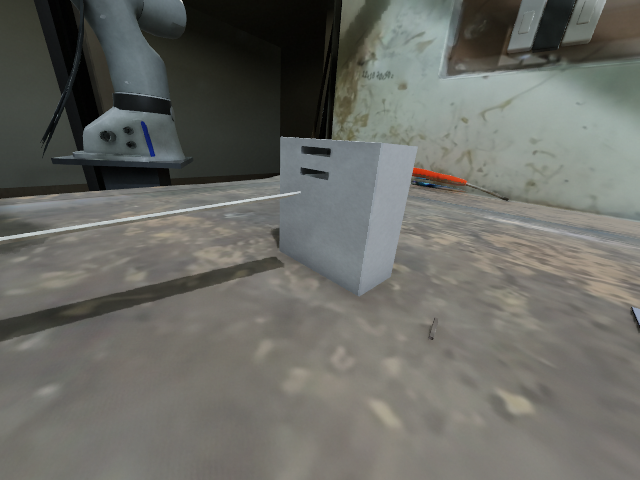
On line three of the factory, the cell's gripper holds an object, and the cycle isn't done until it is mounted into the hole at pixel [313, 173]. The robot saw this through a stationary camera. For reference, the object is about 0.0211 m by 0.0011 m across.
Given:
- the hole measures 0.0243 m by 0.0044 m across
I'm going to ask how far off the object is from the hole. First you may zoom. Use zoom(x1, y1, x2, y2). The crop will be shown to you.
zoom(130, 60, 380, 310)
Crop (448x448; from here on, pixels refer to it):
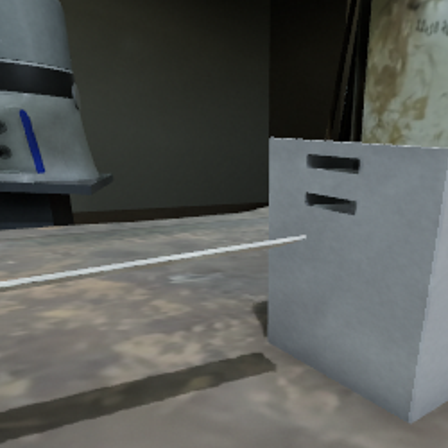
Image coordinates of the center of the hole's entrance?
(329,203)
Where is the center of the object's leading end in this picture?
(289,241)
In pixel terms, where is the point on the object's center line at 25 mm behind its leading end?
(207,255)
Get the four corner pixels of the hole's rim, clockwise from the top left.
(305,192), (356,201), (355,215), (305,205)
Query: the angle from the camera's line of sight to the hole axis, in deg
47
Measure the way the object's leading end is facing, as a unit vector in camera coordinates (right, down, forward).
[0.82, -0.24, 0.51]
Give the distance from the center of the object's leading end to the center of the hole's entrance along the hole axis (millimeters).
21
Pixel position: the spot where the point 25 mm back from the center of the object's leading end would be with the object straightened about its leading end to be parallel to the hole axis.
(213,250)
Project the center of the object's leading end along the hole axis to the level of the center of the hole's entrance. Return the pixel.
(339,236)
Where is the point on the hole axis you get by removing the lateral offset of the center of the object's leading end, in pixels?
(278,205)
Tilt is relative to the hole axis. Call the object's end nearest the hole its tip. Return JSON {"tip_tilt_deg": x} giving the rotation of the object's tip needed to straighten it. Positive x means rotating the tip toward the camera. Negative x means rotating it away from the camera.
{"tip_tilt_deg": -11}
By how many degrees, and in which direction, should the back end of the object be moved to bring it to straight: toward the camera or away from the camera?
11°, toward the camera
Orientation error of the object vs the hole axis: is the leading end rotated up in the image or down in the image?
Up
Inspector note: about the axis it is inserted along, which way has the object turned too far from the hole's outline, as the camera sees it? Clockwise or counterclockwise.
counterclockwise
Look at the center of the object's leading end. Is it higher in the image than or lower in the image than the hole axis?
Lower
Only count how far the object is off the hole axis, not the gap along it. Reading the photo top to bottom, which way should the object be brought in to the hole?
Toward the top
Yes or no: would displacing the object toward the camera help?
No
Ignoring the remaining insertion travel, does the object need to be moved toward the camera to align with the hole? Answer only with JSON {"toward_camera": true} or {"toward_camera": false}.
{"toward_camera": false}
